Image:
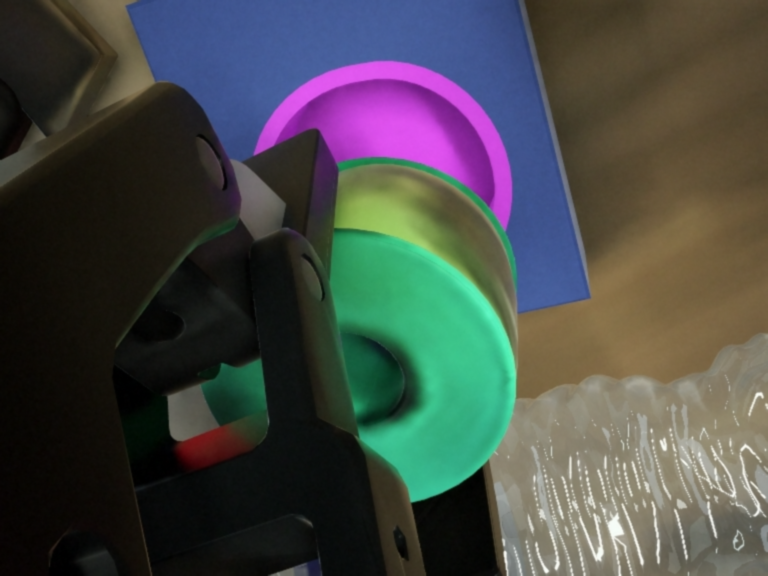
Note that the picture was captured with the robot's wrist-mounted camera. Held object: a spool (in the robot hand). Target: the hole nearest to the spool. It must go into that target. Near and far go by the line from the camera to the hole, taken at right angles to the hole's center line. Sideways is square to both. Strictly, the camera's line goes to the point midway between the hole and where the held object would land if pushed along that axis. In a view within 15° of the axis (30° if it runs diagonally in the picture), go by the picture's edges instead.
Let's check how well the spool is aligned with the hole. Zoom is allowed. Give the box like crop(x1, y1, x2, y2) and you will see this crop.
crop(180, 0, 650, 470)
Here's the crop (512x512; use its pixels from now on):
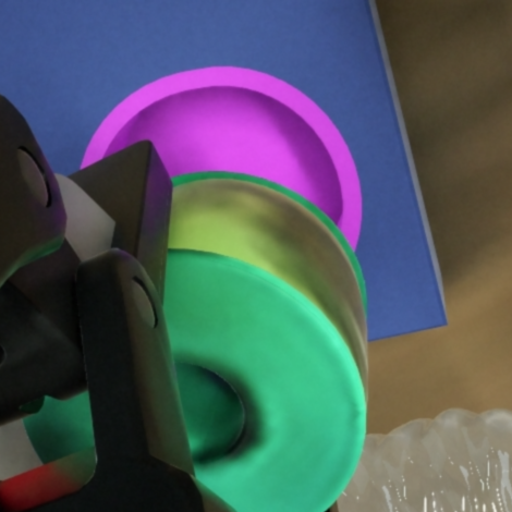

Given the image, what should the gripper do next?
Tilt the spool's tail end 2° toward the camera, pivoting on its leading end. Move the spool 8.5 mm left and 2.2 mm toward the camera. Then push it straight in.

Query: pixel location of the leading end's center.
(220, 305)

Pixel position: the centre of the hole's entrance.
(215, 209)

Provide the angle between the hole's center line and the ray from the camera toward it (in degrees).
20

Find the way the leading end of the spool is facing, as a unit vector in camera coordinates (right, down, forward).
[0.16, -0.43, 0.89]

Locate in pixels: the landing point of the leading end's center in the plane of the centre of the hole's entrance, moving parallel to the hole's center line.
(248, 236)
